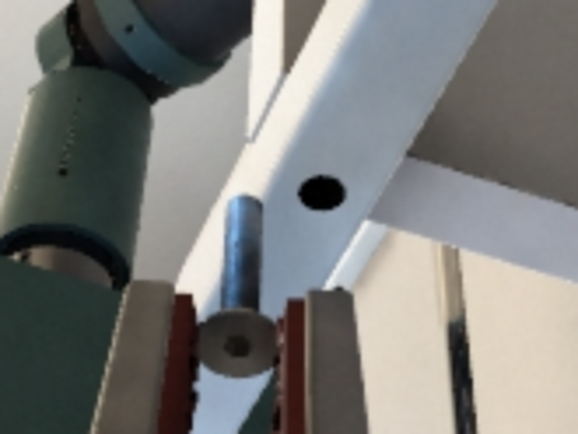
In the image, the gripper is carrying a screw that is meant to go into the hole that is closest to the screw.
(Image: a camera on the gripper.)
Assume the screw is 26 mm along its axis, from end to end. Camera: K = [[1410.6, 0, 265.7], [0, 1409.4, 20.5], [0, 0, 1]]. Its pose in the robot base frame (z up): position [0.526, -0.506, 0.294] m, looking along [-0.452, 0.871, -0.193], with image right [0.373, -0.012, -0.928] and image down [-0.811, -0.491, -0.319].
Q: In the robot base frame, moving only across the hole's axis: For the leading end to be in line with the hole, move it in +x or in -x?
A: +x
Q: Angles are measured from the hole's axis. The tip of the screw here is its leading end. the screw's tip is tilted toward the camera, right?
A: no
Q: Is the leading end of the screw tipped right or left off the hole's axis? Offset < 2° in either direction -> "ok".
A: ok
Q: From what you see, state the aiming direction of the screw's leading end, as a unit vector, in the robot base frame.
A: [0.03, 1.00, -0.02]
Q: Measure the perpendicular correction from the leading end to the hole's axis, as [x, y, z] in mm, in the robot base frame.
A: [1.7, -0.2, -10.2]
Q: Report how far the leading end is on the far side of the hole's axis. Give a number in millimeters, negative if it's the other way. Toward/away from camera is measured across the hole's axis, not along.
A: -2
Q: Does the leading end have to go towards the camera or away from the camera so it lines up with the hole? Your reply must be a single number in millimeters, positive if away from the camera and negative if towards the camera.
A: 2
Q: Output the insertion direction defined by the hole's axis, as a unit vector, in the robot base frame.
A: [0.10, 1.00, 0.00]
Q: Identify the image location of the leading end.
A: x=244, y=205
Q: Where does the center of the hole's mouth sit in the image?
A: x=322, y=193
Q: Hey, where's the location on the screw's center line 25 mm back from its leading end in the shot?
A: x=238, y=341
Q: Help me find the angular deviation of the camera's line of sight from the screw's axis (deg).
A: 38°
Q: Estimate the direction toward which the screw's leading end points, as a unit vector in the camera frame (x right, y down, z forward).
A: [0.02, -0.51, 0.86]
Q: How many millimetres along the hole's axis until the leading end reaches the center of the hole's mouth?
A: 5 mm
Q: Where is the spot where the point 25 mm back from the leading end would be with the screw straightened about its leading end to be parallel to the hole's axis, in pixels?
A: x=236, y=353
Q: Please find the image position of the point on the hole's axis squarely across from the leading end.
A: x=322, y=219
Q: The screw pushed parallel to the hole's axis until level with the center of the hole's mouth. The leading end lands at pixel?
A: x=246, y=179
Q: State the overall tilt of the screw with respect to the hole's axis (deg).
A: 4°
